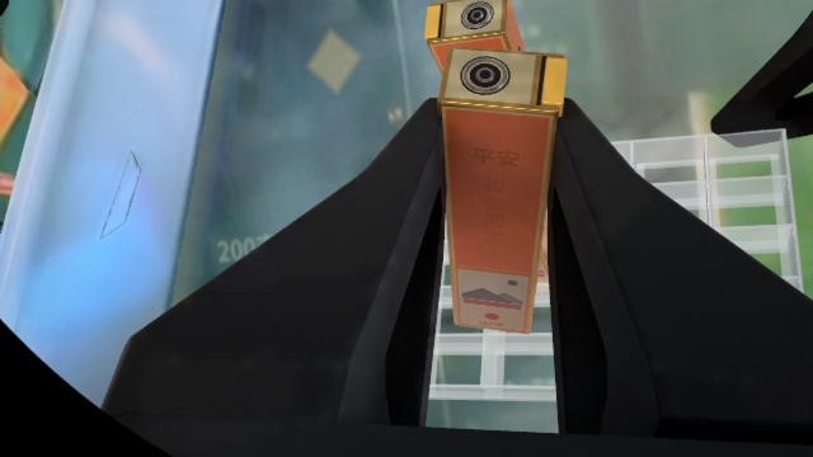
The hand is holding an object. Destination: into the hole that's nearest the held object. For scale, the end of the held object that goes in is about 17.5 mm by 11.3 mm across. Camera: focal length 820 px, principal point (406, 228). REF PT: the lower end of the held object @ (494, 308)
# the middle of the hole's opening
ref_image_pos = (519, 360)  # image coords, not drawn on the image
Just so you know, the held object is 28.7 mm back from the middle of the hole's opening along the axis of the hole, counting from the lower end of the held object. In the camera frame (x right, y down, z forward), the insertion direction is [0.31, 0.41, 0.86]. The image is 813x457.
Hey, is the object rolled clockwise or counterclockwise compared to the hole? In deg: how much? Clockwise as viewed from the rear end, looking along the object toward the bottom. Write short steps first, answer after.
Across its bottom, its midline runs from (456, 303) to (532, 313)
Matched to the hole, that would run from (456, 305) to (532, 311)
So it's rolled about 4° clockwise
Answer: clockwise, 4°
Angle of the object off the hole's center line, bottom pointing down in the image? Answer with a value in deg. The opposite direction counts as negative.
4
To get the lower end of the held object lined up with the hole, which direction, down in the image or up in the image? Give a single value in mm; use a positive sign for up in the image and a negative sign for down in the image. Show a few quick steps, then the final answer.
Bottom at (494, 308), hole at (519, 360)
Gap along the axis ≈ 28.7 mm
Pushed straight in, it lands at (518, 344)
Its miss has a component of 15.3 px up in the image
Scale that way ≈ 3.73 px/mm
Offset = 15.3 / 3.73 = 4.1 mm
Answer: -4.1
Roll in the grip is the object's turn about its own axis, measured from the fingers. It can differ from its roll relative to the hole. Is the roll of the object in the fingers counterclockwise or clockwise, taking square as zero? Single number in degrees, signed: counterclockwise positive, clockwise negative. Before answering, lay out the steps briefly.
Across its bottom, its midline runs from (456, 303) to (532, 313)
Square in the fingers, that would run from (456, 307) to (532, 309)
So it's rolled about 6° clockwise
Answer: -6
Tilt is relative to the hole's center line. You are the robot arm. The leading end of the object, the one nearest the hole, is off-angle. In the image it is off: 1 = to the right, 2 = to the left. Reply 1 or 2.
2
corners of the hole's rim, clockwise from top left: (485, 335), (556, 335), (555, 385), (483, 384)
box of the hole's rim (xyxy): [483, 335, 556, 385]
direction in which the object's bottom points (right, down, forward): [0.08, 0.50, 0.86]
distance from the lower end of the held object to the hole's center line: 4.1 mm
